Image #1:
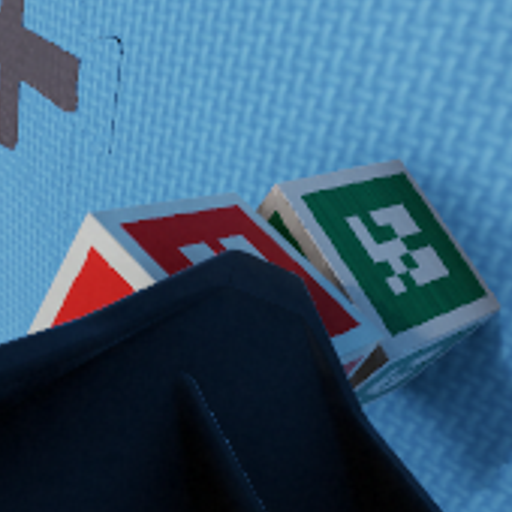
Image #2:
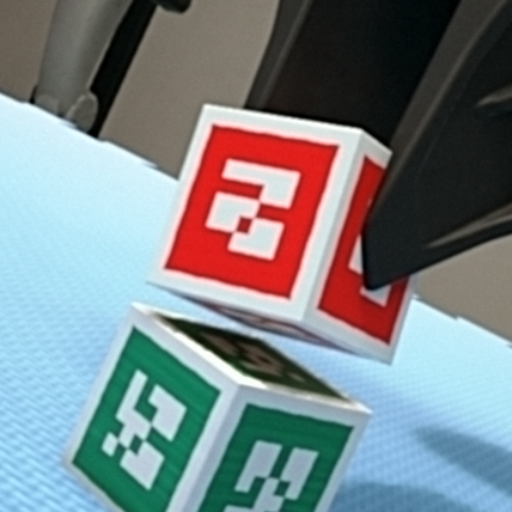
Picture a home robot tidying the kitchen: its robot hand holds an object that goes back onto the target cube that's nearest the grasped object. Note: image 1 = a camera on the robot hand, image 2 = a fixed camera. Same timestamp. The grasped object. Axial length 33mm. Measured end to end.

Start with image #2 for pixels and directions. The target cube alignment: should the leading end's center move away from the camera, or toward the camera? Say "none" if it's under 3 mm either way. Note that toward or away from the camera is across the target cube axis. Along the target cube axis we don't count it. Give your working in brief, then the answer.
Image #2: leading end at [270, 325], target cube at [252, 357]
Image #1: leading end at [253, 336], target cube at [279, 322]
Let g be the gap along the axis, d the offset away from image #2's camera, and s the offset to the right in image #2
s ≈ 0.5 mm
In image #2 it looks 6.2 mm out along the axis: 0.98 g + 0.19 d = 6.2
In image #1 it looks 4.6 mm out along the axis: 0.76 g - 0.58 d + 0.3 s = 4.6
Solving: g = 6.2 mm, d = 0.5 mm
Answer: none
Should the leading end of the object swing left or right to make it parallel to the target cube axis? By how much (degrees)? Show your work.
Leading end at [270, 325]
30 mm back along its center line: [322, 163]
If it were straight, that would be at [342, 168]
The difference has a component of 20.5 px left
At about 5.74 px/mm, that's 20.5 / 5.74 = 3.6 mm
Its tail end leans asin(3.6 / 30) = 7° that way, so its leading end points right
Answer: left, 7°
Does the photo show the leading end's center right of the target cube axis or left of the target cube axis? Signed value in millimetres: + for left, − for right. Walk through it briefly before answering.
Leading end at [270, 325], target cube at [252, 357]
Gap along the axis ≈ 6.2 mm
Pushed straight on, it lands at [255, 357]
Its miss has a component of 2.8 px right
Scale that way ≈ 5.77 px/mm
Offset = 2.8 / 5.77 = 0.5 mm
Answer: -0.5
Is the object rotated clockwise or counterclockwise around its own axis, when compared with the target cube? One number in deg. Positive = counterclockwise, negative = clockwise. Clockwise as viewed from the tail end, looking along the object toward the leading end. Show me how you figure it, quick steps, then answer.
Across its leading end, its midline runs from [196, 306] to [348, 346]
Matched to the target cube, that would run from [207, 311] to [338, 341]
So it's rolled about 11° counterclockwise
Answer: 11
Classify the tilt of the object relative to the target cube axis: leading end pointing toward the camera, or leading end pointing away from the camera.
toward
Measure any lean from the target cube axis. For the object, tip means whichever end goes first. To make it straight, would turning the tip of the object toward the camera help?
No
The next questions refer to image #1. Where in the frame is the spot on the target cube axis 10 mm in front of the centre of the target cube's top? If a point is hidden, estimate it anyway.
[233, 339]
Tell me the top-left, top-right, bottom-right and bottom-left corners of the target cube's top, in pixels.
[275, 181], [391, 360], [282, 448], [190, 293]
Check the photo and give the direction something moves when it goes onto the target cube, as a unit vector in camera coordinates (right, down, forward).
[0.74, -0.31, 0.59]
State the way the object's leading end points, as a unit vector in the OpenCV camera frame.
[0.56, -0.26, 0.78]
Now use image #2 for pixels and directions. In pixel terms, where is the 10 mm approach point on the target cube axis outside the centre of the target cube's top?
[276, 305]
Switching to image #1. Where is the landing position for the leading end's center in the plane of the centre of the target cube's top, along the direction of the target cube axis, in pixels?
[281, 325]
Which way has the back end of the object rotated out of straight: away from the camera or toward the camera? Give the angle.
Toward the camera, 15°
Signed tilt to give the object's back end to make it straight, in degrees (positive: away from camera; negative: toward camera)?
+15°
